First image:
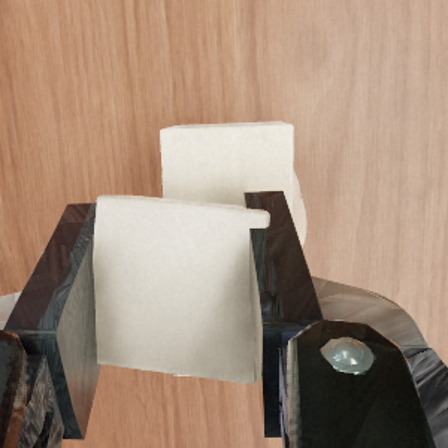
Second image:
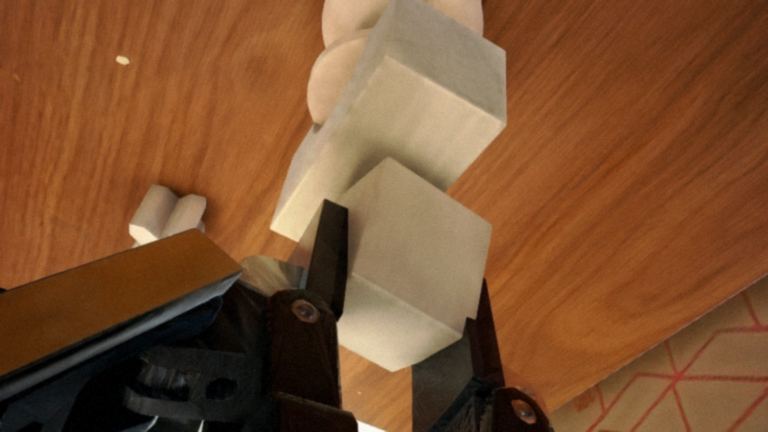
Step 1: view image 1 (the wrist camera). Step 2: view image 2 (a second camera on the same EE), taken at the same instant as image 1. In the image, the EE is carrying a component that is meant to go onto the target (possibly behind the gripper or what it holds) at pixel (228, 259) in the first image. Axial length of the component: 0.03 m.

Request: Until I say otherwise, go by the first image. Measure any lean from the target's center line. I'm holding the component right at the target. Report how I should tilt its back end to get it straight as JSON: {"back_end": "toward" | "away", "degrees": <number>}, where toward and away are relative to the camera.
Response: {"back_end": "away", "degrees": 10}
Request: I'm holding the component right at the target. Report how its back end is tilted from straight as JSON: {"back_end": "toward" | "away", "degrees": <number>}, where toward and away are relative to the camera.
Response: {"back_end": "toward", "degrees": 10}
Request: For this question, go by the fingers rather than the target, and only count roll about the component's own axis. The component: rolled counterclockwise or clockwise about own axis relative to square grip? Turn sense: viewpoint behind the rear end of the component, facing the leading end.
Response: clockwise
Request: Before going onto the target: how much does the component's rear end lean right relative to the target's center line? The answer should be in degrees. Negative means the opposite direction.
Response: 0
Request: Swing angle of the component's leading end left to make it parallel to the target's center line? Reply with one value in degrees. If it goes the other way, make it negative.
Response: 0
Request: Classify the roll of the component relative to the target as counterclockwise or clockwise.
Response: clockwise
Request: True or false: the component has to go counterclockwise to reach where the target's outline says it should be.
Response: True.
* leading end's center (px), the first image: (187, 263)
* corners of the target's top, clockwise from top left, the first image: (158, 128), (294, 122), (292, 381), (170, 377)
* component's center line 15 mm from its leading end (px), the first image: (183, 273)
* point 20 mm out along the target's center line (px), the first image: (228, 290)
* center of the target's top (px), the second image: (375, 183)
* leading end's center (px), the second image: (405, 215)
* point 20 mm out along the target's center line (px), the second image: (361, 247)
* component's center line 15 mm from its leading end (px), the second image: (389, 269)
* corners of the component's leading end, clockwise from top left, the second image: (323, 207), (389, 153), (494, 223), (418, 265)
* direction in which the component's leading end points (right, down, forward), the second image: [0.25, -0.78, 0.58]
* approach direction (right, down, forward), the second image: [0.14, -0.70, 0.70]
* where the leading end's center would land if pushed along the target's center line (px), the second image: (407, 201)
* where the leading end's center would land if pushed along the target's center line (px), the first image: (189, 257)
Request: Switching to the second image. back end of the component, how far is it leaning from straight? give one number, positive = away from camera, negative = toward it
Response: +9°
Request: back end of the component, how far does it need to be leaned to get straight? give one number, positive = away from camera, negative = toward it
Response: -9°
